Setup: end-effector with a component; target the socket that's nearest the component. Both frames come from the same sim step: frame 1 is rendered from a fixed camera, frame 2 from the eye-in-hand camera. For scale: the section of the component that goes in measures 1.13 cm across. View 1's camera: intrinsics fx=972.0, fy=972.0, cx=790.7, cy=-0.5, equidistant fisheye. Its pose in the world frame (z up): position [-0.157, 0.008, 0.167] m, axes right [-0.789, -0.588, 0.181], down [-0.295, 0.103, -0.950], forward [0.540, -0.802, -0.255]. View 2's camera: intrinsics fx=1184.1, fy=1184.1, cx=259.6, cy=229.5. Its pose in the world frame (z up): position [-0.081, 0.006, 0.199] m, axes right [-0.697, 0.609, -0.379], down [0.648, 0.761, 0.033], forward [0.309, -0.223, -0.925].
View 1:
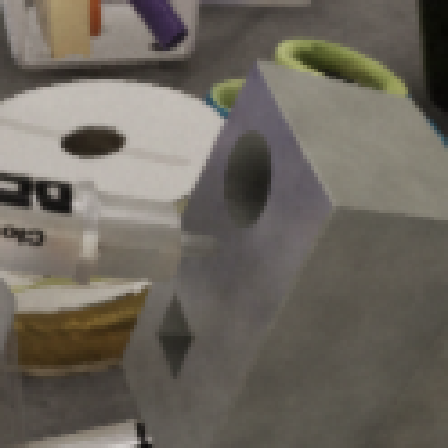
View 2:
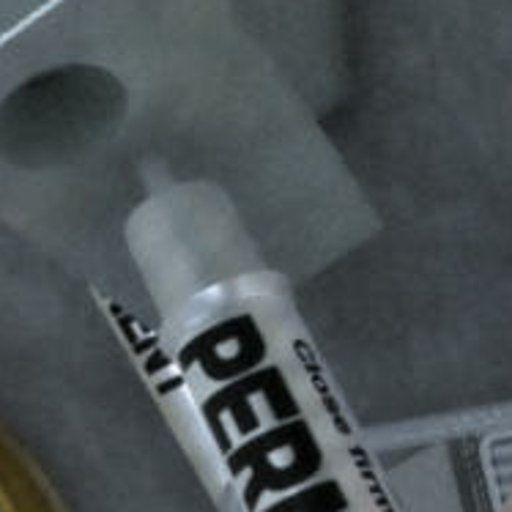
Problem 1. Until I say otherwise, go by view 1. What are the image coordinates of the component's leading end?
[218, 247]
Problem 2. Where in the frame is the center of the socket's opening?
[246, 179]
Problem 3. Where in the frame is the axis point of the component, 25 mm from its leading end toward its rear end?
[58, 228]
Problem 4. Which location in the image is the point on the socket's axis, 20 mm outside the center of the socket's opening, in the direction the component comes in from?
[124, 156]
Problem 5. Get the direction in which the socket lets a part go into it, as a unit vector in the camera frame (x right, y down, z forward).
[0.48, 0.26, 0.84]
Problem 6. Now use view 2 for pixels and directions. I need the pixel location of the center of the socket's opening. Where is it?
[60, 119]
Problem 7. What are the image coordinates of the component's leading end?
[146, 156]
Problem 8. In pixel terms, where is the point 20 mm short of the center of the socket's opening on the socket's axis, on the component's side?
[134, 267]
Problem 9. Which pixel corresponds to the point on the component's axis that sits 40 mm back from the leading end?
[311, 487]
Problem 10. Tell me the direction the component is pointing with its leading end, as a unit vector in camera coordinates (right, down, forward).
[-0.41, -0.76, 0.49]
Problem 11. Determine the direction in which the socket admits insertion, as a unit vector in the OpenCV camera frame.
[-0.42, -0.72, 0.55]
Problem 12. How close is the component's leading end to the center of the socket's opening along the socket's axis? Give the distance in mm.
1.9 mm
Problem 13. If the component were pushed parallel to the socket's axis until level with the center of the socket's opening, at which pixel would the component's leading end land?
[139, 144]
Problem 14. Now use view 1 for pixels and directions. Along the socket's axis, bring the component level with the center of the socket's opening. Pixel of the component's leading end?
[229, 249]
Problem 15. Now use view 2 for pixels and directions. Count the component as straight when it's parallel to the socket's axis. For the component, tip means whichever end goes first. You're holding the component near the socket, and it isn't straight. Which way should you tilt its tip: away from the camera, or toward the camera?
away
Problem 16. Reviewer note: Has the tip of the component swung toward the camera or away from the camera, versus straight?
The tip has swung 4° toward the camera.
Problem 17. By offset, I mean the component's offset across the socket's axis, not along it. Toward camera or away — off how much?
9.1 mm away from the camera.
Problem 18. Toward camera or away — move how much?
9.1 mm toward the camera.
